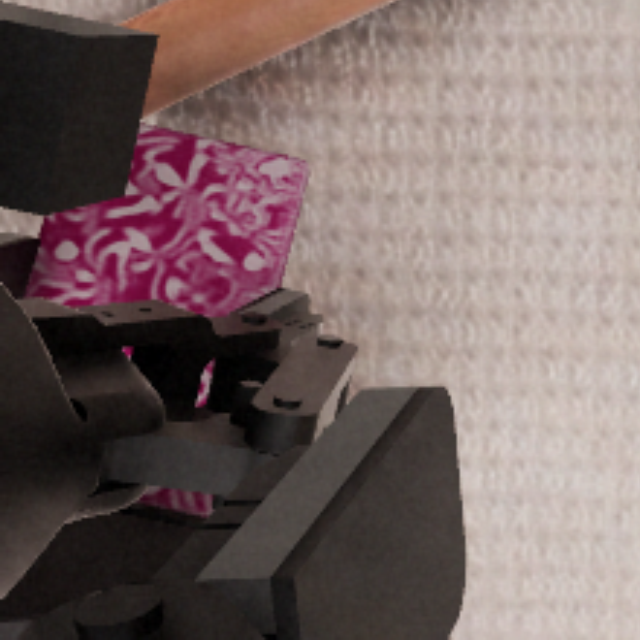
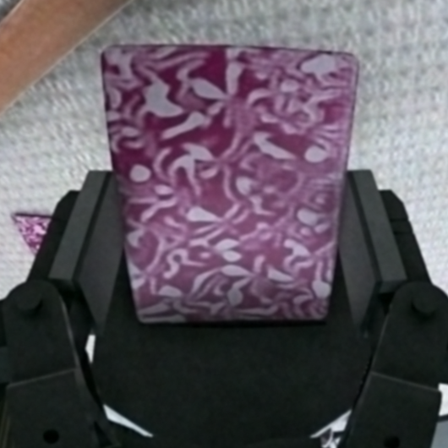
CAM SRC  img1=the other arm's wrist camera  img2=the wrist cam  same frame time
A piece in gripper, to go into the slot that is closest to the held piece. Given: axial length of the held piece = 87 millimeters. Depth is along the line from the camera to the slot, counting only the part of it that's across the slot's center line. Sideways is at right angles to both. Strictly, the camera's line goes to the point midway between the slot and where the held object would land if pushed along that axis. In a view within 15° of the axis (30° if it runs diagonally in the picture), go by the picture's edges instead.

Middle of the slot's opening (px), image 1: (96, 504)
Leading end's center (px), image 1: (98, 497)
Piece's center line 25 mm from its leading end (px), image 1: (127, 390)
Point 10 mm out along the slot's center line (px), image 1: (103, 465)
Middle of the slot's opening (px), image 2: (232, 323)
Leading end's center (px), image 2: (233, 322)
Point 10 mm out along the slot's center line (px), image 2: (232, 311)
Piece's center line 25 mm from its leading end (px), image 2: (231, 263)
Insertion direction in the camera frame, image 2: [-0.01, 0.73, 0.69]
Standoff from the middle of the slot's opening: 2 mm
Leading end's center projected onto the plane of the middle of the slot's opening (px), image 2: (233, 324)
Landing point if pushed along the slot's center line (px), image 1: (97, 505)

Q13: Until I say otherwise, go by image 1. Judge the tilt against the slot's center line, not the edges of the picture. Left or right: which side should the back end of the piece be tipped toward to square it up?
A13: Left

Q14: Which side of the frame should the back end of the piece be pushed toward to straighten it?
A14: Left

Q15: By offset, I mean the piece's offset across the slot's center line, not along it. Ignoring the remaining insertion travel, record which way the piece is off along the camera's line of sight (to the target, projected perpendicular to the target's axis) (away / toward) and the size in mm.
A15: Toward, 1 mm

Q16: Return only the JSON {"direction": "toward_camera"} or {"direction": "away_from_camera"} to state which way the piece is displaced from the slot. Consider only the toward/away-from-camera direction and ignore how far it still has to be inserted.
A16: {"direction": "toward_camera"}

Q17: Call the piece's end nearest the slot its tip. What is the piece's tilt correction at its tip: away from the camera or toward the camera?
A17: The tip needs 20° away from the camera.

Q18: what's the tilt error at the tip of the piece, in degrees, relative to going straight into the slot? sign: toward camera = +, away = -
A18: +20°
